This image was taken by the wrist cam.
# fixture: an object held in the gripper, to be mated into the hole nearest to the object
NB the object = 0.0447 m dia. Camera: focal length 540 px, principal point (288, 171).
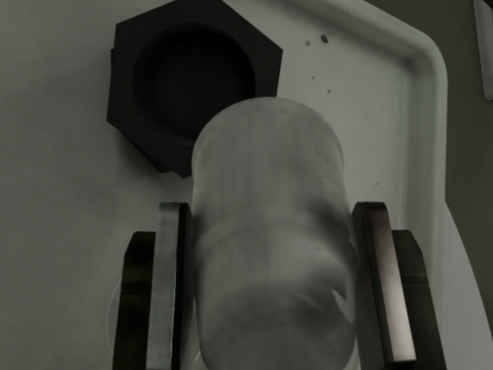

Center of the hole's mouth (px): (194, 85)
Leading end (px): (268, 163)
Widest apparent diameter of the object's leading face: 150 px
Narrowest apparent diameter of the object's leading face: 127 px
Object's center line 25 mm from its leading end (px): (271, 214)
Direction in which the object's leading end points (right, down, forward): [-0.06, -0.54, 0.84]

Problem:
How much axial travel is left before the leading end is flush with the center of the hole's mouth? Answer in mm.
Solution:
Unclear when looking along the axis: probably 35 to 57 mm. A look from the side would settle it.
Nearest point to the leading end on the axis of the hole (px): (174, 82)
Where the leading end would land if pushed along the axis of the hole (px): (267, 149)

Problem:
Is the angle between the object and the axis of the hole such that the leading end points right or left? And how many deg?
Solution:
1.2 degrees left

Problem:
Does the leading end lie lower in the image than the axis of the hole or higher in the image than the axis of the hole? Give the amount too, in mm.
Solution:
24.0 mm lower

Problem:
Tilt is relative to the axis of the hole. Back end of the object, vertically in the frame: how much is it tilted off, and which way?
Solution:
24.7°, down
